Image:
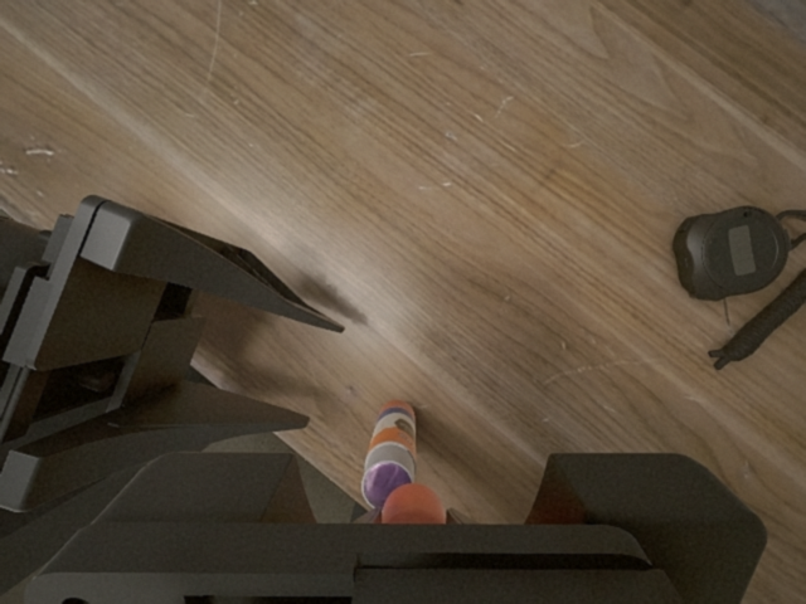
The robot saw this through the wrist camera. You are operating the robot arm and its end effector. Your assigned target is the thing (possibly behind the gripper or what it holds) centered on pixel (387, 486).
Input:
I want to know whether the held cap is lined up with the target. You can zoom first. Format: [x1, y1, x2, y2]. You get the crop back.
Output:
[340, 420, 510, 590]
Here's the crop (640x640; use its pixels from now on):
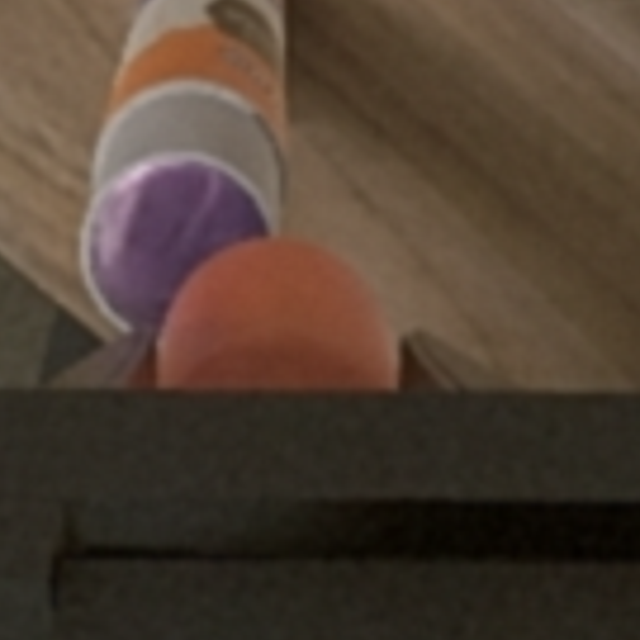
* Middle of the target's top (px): (179, 251)
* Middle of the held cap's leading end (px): (276, 358)
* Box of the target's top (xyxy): [80, 152, 279, 350]
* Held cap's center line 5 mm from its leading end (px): (276, 380)
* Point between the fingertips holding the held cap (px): (268, 366)
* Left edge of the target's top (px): (80, 243)
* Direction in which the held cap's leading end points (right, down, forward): [0.02, 0.10, 0.99]
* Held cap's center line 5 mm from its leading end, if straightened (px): (276, 385)
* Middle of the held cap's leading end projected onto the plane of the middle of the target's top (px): (275, 310)

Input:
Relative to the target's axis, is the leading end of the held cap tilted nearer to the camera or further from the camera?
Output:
Further

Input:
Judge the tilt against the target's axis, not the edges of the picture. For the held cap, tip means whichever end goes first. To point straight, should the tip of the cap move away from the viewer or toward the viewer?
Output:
toward

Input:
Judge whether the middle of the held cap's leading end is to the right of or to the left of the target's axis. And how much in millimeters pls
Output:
Right, 12.3 mm

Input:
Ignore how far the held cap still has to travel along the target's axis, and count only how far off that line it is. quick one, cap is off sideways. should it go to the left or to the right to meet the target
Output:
to the left

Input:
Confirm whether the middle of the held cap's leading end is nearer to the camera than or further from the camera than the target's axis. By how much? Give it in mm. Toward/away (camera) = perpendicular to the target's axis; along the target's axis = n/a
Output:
Further, 6.4 mm

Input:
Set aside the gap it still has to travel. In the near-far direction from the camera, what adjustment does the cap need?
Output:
Move it nearer the camera.
